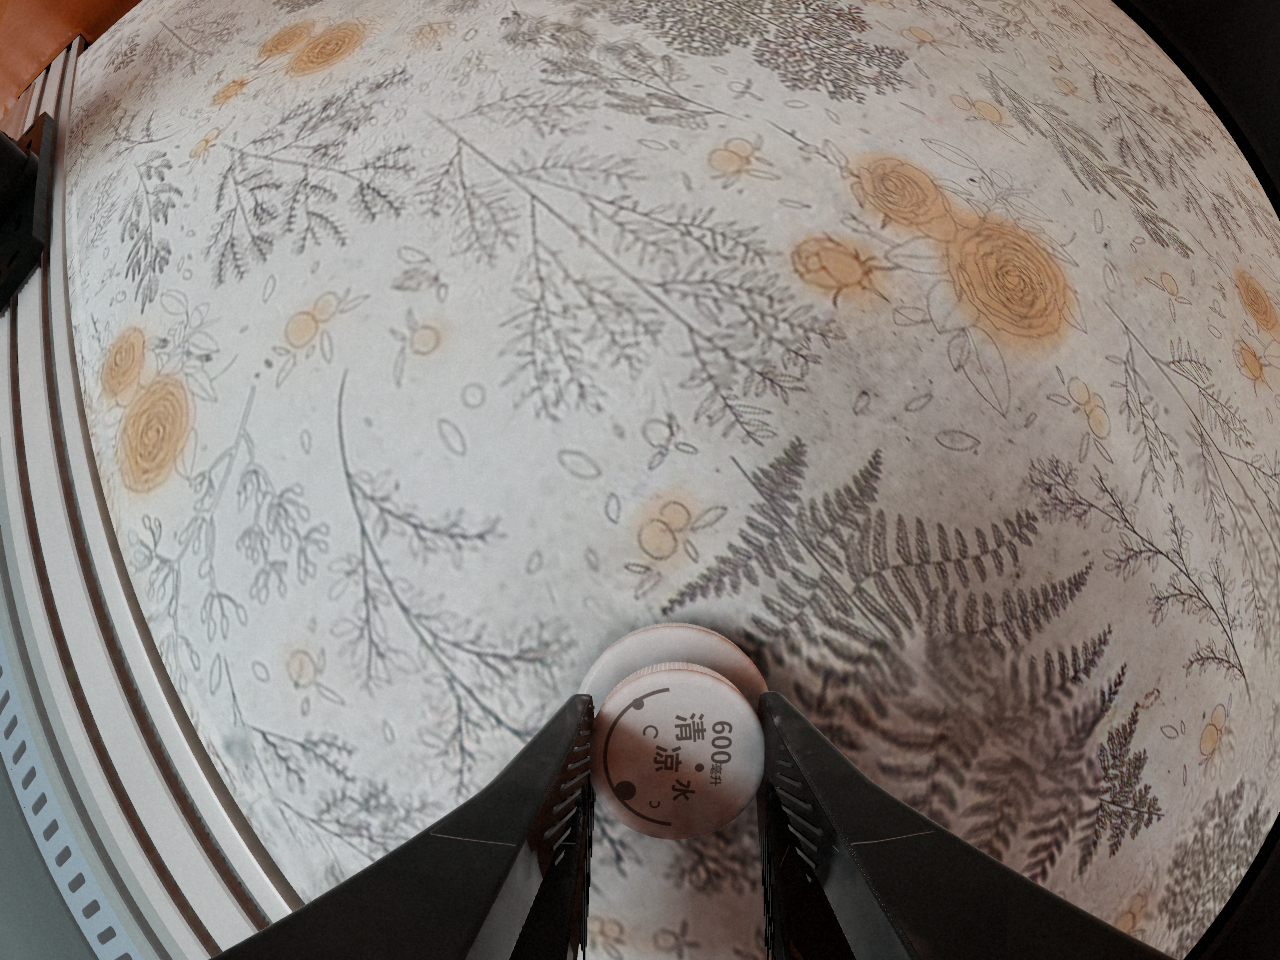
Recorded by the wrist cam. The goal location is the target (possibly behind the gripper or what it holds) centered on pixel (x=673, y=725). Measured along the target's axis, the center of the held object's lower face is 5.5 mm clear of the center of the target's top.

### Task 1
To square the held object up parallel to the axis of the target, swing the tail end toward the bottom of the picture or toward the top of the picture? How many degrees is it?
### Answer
2 degrees down
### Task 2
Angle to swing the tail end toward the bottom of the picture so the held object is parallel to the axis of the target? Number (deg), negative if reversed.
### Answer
2
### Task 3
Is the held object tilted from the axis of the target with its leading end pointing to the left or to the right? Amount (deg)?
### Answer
1 degree left
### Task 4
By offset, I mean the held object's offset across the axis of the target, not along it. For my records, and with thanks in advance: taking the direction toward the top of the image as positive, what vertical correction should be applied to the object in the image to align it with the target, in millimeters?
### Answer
+1.9 mm
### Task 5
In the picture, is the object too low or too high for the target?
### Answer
It's too low in the picture.
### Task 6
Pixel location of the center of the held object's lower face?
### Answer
[675, 741]
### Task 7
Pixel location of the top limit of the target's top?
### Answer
[673, 625]
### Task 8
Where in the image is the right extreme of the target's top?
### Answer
[774, 722]
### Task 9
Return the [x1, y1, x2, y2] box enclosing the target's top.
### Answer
[572, 626, 774, 819]
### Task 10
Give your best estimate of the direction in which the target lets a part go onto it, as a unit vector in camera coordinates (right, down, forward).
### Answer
[0.05, 0.23, 0.97]
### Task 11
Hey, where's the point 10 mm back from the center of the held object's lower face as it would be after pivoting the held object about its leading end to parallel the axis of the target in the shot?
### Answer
[675, 753]
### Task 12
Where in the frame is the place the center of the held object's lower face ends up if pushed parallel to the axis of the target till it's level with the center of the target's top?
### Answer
[674, 735]
